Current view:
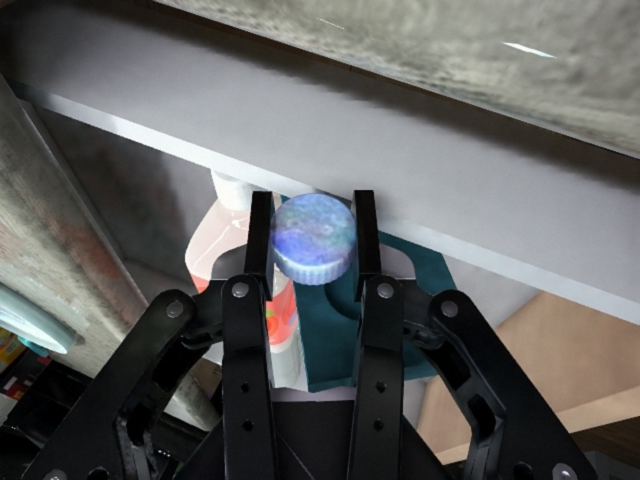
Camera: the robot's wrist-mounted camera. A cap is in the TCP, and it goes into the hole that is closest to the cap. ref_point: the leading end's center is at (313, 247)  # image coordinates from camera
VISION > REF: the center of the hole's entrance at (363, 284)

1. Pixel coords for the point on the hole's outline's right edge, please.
(402, 287)
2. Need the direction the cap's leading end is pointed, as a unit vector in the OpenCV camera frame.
[-0.01, 0.50, 0.87]
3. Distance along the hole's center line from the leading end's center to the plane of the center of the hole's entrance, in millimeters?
23.9 mm
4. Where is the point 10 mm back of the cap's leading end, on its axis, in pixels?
(313, 234)
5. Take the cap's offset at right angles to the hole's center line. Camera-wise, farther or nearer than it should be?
Farther
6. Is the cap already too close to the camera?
No
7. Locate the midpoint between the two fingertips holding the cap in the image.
(313, 204)
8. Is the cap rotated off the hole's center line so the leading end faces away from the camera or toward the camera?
away
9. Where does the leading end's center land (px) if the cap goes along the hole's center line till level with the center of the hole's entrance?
(314, 278)
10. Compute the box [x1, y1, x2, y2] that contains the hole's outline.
[323, 252, 402, 321]
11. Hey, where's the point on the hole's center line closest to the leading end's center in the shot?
(368, 253)
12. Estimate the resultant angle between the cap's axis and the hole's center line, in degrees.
7°
